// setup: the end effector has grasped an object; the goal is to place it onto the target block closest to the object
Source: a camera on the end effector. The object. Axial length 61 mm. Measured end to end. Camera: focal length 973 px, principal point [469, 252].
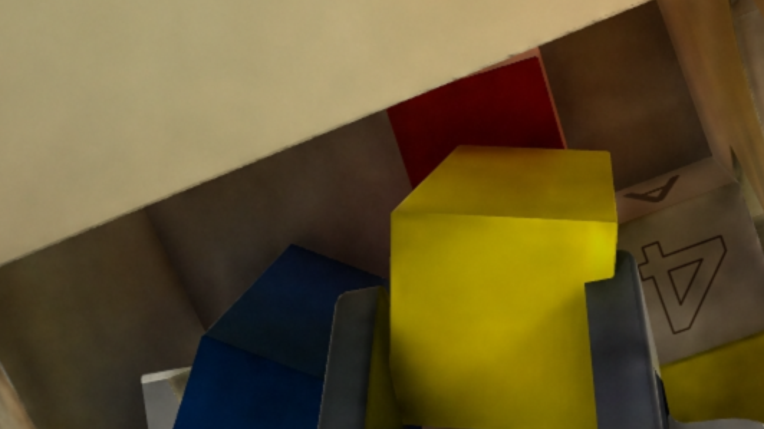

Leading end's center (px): [529, 228]
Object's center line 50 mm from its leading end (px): [505, 315]
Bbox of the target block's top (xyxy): [384, 57, 610, 382]
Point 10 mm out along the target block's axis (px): [504, 243]
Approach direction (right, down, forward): [0.07, -0.26, 0.96]
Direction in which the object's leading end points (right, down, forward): [0.13, -0.26, 0.96]
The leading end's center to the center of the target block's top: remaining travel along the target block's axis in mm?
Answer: Hard to tell when looking along the axis: roughly 0 to 14 mm. A look from the side would help.
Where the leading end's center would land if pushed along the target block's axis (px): [529, 227]
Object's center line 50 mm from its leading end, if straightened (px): [524, 316]
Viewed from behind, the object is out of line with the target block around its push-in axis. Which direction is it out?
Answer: Clockwise
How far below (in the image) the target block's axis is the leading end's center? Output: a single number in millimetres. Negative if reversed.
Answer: -0.6
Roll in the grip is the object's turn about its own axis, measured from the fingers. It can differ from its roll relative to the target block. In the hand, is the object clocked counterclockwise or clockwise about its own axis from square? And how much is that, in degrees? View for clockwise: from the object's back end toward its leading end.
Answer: Clockwise, 14°
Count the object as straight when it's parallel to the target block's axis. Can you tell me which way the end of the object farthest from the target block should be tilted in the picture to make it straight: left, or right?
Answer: Right
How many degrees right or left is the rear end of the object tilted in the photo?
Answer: 3° left.
